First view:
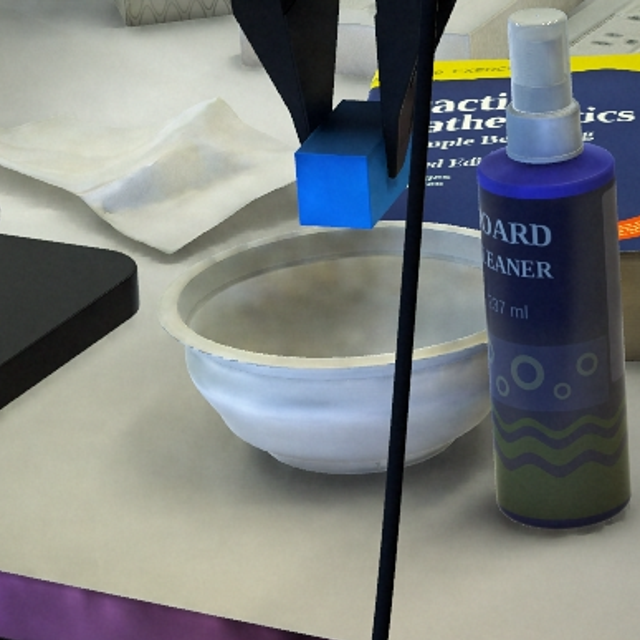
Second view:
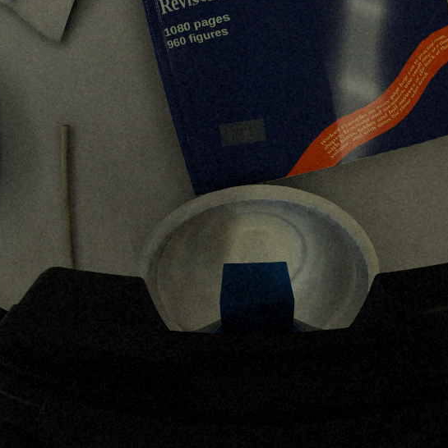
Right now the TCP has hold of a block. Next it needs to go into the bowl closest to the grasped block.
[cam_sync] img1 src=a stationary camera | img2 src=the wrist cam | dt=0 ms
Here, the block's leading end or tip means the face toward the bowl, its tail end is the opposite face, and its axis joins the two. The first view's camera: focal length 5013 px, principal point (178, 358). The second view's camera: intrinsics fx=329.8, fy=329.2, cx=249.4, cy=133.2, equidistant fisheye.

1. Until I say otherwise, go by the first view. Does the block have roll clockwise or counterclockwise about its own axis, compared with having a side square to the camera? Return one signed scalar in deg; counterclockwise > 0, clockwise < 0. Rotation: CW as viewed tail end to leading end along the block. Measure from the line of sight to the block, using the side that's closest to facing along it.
-19.2
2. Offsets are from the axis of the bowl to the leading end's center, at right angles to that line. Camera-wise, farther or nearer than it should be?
Farther
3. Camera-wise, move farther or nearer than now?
Nearer
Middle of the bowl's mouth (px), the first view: (355, 291)
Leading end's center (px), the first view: (359, 199)
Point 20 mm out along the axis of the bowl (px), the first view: (351, 243)
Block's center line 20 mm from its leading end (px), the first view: (356, 151)
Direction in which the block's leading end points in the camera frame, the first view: [0.08, 0.92, 0.38]
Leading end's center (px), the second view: (255, 309)
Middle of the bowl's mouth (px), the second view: (258, 300)
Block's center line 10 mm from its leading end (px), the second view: (256, 322)
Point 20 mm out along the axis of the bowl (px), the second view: (259, 321)
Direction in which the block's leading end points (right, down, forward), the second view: [-0.02, -0.19, 0.98]
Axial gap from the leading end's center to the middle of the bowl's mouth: 31.1 mm
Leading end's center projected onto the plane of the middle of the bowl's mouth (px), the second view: (254, 276)
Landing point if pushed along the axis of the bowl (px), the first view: (364, 274)
